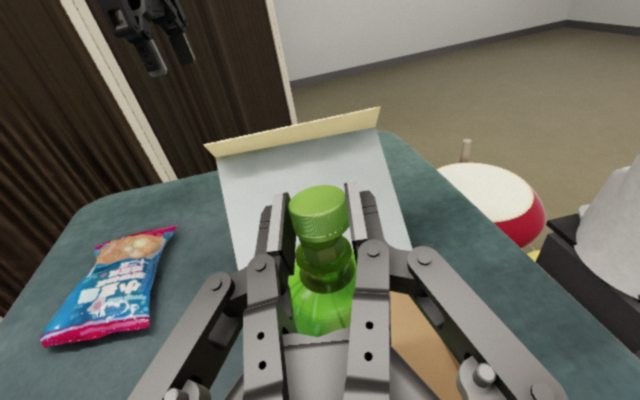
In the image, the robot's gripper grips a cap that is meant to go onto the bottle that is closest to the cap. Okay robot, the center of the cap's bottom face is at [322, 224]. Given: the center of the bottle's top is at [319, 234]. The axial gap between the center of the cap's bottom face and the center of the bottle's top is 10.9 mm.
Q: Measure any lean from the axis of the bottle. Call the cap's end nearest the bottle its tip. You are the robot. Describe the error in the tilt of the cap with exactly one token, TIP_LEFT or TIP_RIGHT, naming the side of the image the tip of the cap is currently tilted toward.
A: TIP_RIGHT

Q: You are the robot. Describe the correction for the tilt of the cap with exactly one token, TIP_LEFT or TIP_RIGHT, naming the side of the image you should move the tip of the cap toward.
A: TIP_LEFT

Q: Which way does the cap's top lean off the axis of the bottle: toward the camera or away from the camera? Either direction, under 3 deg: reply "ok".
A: Away

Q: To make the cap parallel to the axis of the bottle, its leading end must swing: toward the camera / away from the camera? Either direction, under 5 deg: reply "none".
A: Away

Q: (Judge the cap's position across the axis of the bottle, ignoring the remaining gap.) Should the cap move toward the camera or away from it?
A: away

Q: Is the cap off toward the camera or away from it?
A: toward
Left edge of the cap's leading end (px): [294, 230]
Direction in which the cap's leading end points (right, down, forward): [0.20, 0.84, 0.51]
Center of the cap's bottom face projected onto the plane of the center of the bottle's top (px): [325, 238]
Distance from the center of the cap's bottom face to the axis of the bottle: 4 mm
